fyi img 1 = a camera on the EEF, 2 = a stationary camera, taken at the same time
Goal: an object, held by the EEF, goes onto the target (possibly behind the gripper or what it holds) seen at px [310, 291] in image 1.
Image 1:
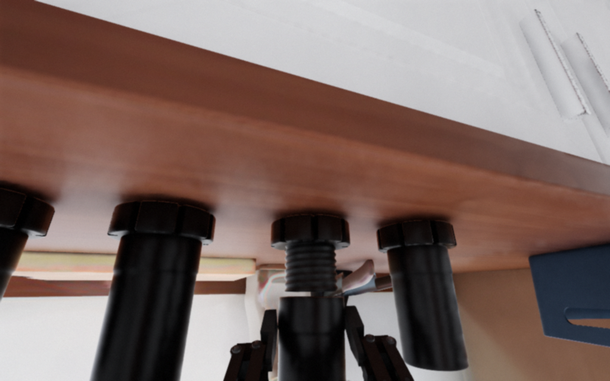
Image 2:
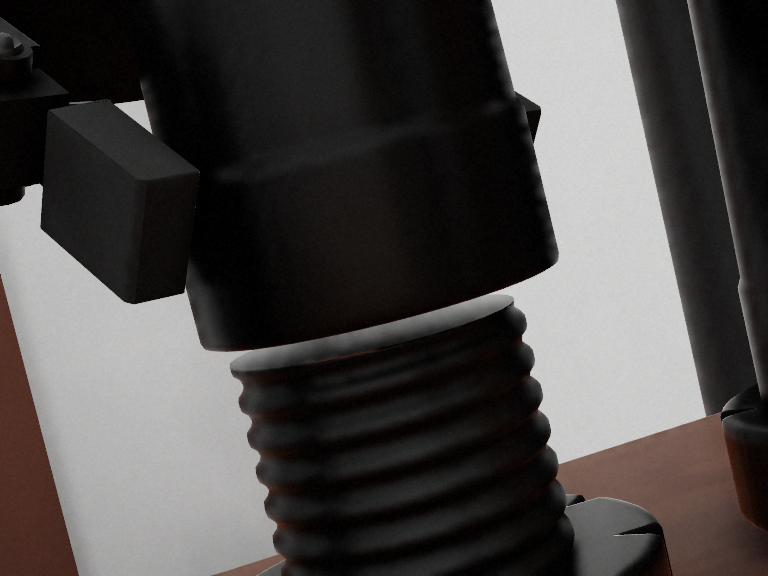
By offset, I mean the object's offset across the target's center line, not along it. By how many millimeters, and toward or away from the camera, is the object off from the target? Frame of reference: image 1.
2.1 mm away from the camera.
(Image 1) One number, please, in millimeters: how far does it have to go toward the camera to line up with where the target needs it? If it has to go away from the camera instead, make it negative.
+2.1 mm
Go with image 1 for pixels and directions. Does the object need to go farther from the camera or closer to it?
Closer to the camera, by 2.1 mm.
